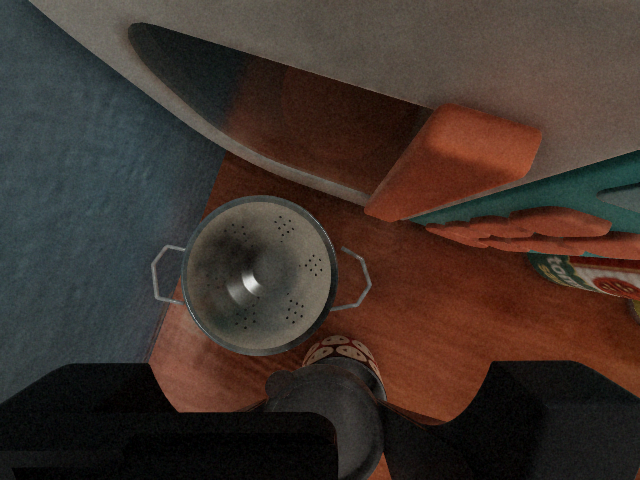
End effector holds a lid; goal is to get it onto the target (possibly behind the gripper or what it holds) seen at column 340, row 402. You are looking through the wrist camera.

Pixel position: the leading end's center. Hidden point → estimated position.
(321, 421)

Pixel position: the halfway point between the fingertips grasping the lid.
(319, 404)

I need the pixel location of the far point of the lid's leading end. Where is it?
(319, 478)

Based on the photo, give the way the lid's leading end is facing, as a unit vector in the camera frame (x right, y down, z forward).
[0.02, -0.02, 1.00]

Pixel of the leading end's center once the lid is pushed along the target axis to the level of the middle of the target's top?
(324, 392)

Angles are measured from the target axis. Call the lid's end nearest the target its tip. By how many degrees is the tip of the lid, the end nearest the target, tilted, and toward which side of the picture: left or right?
4.2° to the left

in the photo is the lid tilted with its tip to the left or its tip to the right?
left

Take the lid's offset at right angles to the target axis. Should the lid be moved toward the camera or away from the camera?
away from the camera

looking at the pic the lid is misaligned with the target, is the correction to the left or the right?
to the right

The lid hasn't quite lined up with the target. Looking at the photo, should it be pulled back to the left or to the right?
It should be pulled back to the right.
